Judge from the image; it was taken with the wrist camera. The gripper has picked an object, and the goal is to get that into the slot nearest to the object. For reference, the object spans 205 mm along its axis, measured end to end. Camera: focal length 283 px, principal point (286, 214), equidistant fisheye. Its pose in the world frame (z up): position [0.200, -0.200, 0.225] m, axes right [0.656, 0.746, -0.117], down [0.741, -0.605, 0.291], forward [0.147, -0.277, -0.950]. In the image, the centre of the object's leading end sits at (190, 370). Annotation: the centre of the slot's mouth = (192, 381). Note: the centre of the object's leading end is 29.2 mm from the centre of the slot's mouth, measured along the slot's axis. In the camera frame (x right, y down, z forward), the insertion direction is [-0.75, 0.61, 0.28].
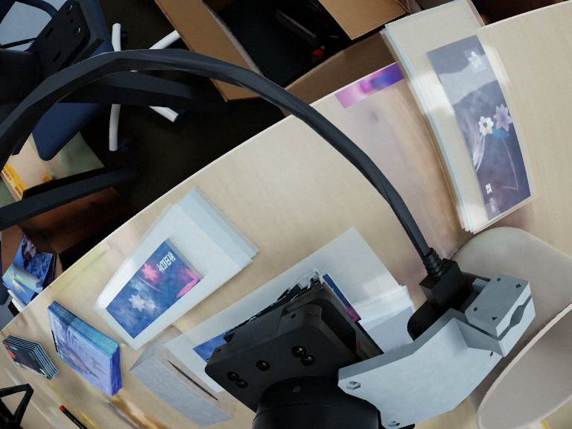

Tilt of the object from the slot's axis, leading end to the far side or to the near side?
near side

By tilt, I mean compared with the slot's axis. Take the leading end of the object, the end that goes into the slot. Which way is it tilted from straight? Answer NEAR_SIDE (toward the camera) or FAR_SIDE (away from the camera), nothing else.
NEAR_SIDE

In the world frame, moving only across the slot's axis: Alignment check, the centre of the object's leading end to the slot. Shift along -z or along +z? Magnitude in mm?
-z, 11.7 mm

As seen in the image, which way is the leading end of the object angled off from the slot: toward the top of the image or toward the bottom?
top

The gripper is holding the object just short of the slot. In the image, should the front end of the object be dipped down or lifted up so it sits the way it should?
down

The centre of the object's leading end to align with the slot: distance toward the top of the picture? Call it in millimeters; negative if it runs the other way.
-11.2

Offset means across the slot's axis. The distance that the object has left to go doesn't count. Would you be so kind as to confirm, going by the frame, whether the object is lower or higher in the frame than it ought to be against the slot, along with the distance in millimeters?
Higher, 11.2 mm

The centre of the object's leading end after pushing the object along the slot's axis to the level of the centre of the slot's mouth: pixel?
(175, 378)

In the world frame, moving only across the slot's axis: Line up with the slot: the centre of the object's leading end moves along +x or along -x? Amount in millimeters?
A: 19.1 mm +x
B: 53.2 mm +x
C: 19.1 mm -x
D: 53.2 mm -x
A

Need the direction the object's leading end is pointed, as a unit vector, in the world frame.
[-0.07, -1.00, 0.01]

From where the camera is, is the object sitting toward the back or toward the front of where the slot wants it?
front

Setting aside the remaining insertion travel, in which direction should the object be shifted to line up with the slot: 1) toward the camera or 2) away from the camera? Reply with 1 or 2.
2

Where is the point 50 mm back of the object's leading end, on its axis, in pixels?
(225, 355)

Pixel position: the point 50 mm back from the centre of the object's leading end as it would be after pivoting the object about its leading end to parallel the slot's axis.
(222, 353)

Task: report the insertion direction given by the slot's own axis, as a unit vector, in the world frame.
[0.00, -1.00, 0.00]
